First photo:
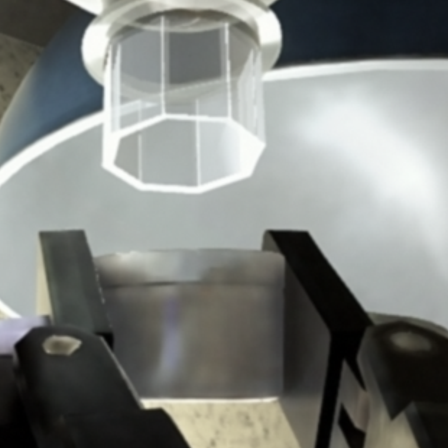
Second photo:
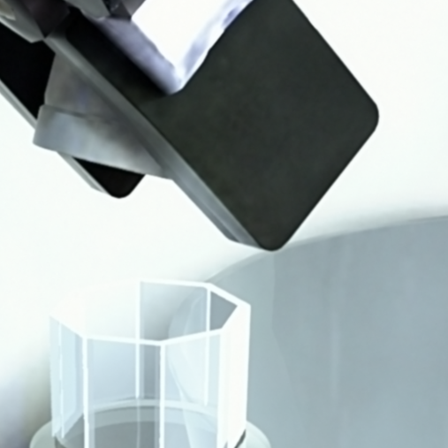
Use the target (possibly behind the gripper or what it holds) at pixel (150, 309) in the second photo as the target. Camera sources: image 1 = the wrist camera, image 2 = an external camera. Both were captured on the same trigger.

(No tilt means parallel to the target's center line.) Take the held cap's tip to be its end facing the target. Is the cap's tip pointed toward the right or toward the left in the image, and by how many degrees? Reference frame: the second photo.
Toward the left, 13°
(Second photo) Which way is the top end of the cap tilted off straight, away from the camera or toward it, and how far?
Away from the camera, 11 degrees
